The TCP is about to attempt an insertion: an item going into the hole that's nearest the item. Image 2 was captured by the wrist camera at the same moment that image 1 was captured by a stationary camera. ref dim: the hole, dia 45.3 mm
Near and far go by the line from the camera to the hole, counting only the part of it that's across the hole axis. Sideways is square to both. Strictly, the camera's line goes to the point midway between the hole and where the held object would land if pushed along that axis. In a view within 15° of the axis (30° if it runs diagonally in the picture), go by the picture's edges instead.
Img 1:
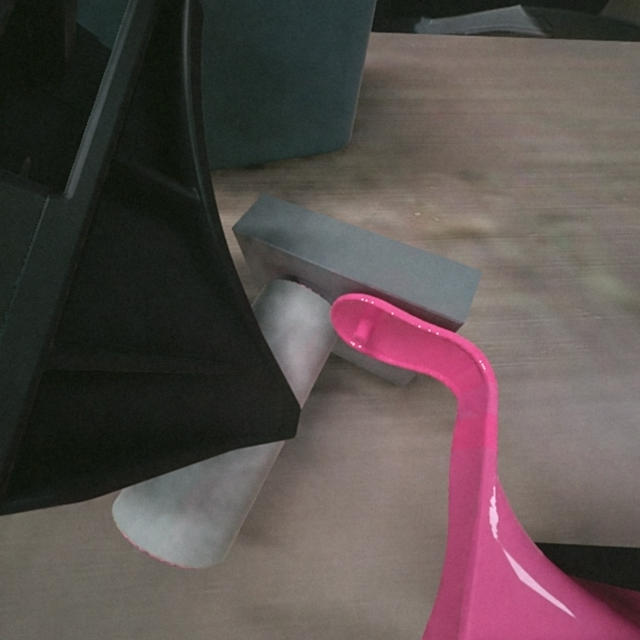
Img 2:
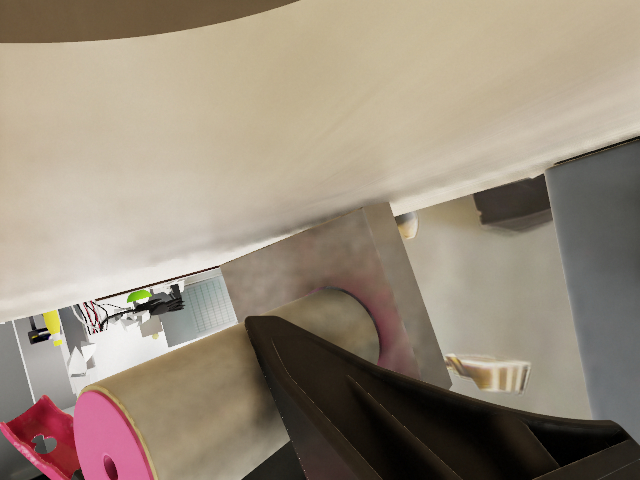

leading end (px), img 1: (304,306)
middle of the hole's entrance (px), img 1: (309,306)
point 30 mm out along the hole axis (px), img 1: (276,357)
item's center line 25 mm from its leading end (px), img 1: (278,349)
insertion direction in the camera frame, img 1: [0.48, -0.79, 0.39]
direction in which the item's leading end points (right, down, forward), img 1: [0.45, -0.81, 0.39]
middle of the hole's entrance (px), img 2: (335,335)
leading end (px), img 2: (337,336)
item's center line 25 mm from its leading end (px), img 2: (301,357)
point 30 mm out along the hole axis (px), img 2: (293,362)
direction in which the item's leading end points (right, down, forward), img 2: [0.60, -0.15, 0.78]
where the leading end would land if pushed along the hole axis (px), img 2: (339,335)
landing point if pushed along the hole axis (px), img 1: (305,304)

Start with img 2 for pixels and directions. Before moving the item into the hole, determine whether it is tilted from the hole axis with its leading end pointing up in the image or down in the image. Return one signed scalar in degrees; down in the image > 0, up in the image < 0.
+1

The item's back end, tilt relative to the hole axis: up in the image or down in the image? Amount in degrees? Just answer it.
1 degree up

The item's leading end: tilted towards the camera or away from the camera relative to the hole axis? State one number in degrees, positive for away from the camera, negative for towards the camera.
-2

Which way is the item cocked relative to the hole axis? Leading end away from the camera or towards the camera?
towards

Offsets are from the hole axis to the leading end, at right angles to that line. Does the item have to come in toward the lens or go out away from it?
out

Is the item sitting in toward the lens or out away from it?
in
